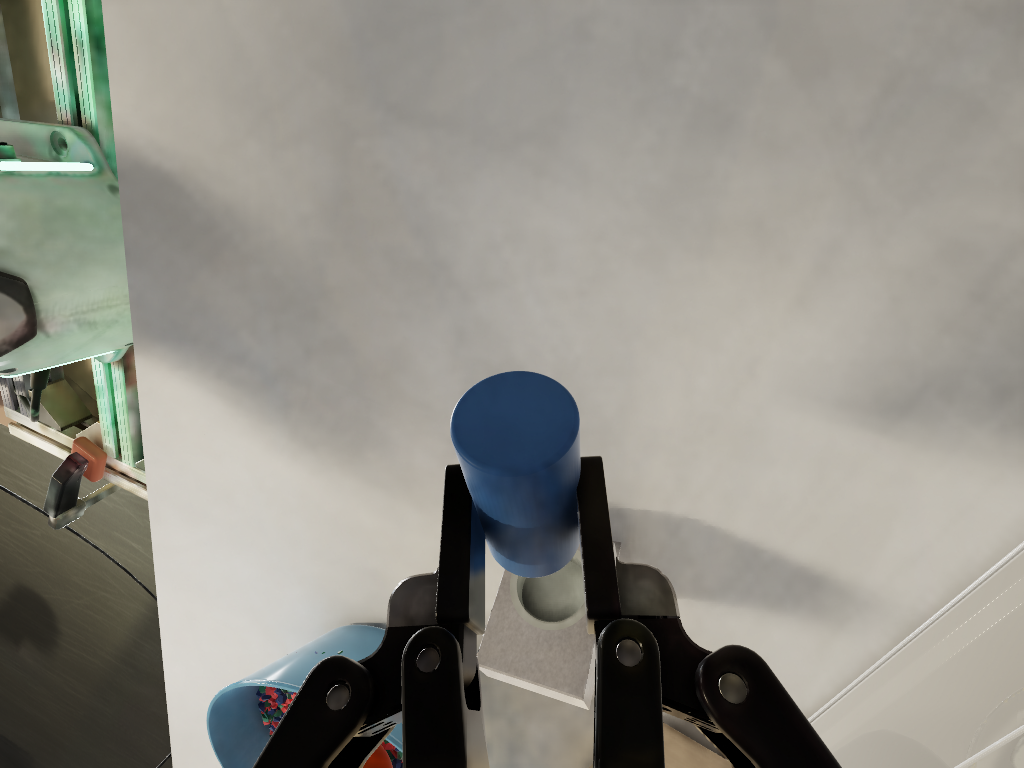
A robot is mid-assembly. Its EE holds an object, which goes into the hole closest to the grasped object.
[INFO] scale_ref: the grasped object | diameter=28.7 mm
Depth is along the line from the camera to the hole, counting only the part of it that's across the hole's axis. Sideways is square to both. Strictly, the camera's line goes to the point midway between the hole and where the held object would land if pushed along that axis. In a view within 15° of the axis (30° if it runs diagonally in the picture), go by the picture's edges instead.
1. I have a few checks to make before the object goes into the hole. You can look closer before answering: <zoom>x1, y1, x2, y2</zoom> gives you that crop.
<zoom>340, 380, 700, 740</zoom>
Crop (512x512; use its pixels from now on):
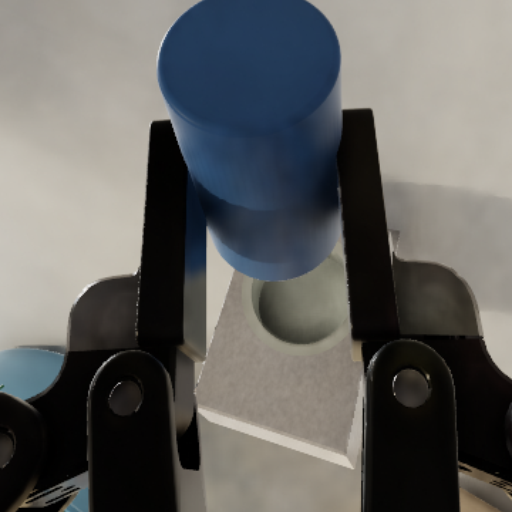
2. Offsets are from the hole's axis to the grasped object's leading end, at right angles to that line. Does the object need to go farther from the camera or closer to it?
Farther from the camera, by 7.9 mm.
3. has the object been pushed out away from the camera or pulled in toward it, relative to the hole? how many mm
pulled in toward the camera, 7.9 mm
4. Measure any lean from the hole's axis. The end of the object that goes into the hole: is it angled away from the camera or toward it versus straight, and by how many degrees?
Away from the camera, 2.4°
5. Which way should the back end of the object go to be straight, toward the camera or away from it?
Away from the camera, by 2.4°.
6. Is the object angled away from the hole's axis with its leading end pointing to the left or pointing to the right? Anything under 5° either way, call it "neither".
Left
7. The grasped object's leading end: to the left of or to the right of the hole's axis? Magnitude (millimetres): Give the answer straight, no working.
1.7 mm right
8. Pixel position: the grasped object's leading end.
x=275, y=215
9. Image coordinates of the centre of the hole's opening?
x=301, y=289
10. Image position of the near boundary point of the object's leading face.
x=303, y=277
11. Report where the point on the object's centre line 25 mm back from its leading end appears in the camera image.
x=265, y=157
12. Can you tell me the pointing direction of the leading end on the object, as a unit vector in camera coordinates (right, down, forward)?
[0.11, 0.65, 0.75]
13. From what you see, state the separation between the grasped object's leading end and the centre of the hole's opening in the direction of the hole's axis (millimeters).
63.5
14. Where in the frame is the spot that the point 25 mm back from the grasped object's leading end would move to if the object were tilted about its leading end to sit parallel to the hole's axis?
x=250, y=158
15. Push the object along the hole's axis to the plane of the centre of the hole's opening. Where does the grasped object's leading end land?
x=318, y=313
